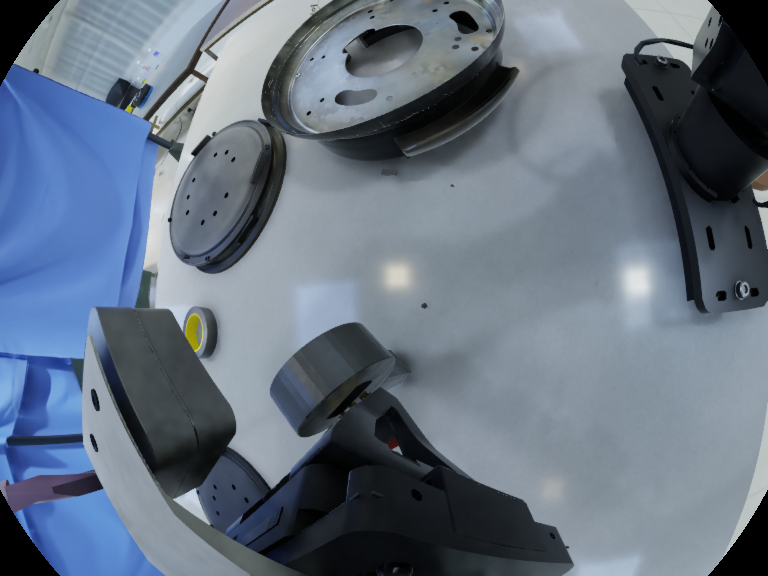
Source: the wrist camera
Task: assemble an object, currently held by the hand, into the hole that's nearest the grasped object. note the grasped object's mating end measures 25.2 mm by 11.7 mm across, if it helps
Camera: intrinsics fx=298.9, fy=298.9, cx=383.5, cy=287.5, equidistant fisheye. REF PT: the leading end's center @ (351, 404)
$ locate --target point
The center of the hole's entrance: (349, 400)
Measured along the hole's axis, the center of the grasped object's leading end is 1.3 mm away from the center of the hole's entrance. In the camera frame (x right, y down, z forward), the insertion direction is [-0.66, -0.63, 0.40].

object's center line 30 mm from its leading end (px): (393, 445)
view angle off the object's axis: 84 degrees
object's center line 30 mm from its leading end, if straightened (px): (390, 448)
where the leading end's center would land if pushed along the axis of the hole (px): (349, 402)
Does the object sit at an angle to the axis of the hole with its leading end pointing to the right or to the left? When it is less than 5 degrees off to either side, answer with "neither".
neither
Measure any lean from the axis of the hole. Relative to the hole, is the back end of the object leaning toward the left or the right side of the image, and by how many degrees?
Toward the right side, 4 degrees
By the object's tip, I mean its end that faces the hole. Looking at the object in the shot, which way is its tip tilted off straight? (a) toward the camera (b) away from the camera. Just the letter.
a
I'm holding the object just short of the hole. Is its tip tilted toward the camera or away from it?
Toward the camera.
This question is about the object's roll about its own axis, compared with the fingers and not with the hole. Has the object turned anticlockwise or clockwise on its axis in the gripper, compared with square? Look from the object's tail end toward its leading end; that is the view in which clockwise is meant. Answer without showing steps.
clockwise
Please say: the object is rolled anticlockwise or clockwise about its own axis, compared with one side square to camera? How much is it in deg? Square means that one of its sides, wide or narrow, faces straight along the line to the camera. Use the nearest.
anticlockwise, 22 degrees
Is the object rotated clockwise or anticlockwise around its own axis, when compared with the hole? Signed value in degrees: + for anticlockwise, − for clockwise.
-9
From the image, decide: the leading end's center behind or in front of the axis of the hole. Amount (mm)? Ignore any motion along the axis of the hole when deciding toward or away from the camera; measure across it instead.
Unclear from this view: somewhere between 3.0 mm in front and 8.0 mm behind. I'd look again from closer, or from another side.
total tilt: 6 degrees
